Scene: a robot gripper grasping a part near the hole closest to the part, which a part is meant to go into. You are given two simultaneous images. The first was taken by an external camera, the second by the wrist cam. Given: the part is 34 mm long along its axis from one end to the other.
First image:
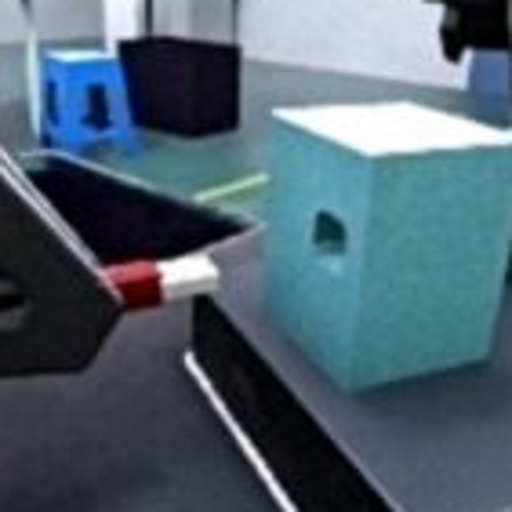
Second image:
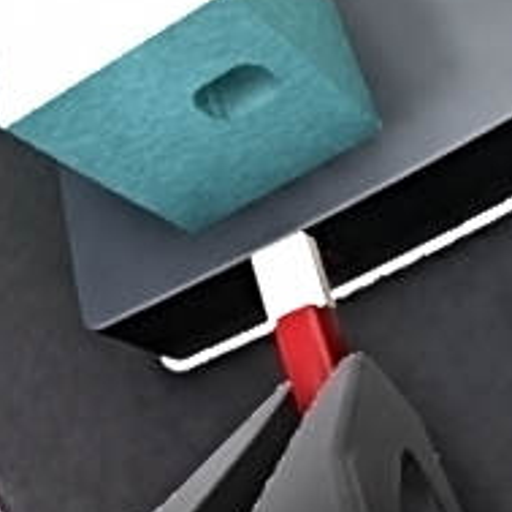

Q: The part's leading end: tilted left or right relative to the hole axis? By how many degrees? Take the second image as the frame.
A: Right, 0.7°
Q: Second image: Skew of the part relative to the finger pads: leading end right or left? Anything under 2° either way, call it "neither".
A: neither
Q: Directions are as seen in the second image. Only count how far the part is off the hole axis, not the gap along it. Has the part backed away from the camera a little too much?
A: Yes
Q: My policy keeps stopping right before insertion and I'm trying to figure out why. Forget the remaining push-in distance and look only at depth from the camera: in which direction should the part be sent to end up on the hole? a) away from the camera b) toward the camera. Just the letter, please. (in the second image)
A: b
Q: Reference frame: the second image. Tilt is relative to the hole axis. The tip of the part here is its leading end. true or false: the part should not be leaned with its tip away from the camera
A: false
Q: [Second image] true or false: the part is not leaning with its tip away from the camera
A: true
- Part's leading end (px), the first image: (212, 272)
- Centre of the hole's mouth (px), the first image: (329, 242)
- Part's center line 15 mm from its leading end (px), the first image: (131, 287)
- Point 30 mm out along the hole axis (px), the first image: (181, 262)
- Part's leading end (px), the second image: (283, 246)
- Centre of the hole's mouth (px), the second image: (237, 93)
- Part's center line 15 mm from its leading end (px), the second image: (314, 349)
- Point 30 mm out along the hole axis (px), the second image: (293, 277)
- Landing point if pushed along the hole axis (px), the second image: (241, 108)
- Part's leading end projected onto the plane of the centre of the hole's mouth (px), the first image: (323, 256)
